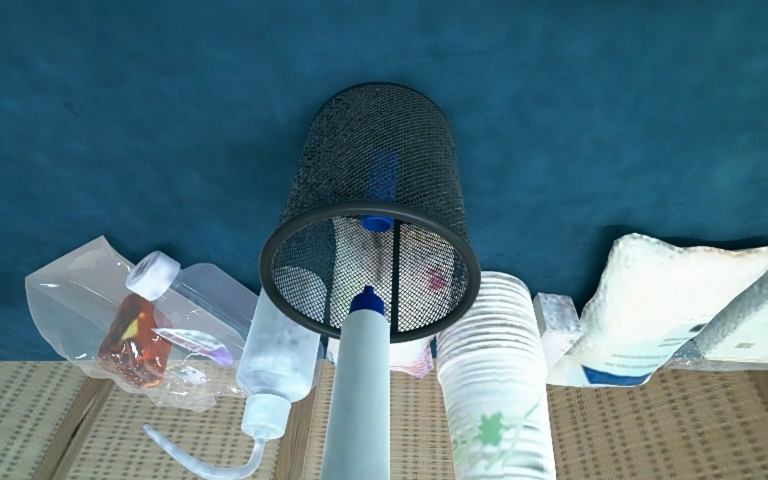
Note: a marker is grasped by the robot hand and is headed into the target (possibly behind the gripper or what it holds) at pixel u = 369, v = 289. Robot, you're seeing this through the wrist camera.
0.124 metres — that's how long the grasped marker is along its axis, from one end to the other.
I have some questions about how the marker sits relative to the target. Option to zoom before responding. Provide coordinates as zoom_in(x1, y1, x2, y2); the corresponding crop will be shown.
zoom_in(160, 90, 510, 440)
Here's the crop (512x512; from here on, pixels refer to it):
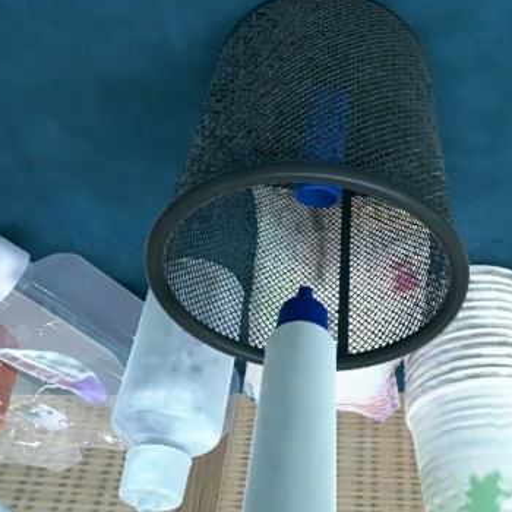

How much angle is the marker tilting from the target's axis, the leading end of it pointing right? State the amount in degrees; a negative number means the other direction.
-1

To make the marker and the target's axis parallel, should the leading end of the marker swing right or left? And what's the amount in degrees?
right, 1°

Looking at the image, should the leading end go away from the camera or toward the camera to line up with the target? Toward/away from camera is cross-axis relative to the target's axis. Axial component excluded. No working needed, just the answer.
away

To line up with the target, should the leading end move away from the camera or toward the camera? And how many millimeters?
away, 4.5 mm

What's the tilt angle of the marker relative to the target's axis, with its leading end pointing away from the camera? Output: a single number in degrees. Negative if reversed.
17
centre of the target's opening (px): [305, 291]
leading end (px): [305, 290]
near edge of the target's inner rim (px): [315, 184]
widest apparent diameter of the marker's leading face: 15 px
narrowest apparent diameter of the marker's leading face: 12 px
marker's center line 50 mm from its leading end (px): [294, 435]
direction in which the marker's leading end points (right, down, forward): [0.01, -0.49, 0.87]
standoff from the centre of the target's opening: 3.2 mm
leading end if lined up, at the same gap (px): [305, 300]
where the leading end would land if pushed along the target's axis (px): [305, 281]
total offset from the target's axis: 4.5 mm
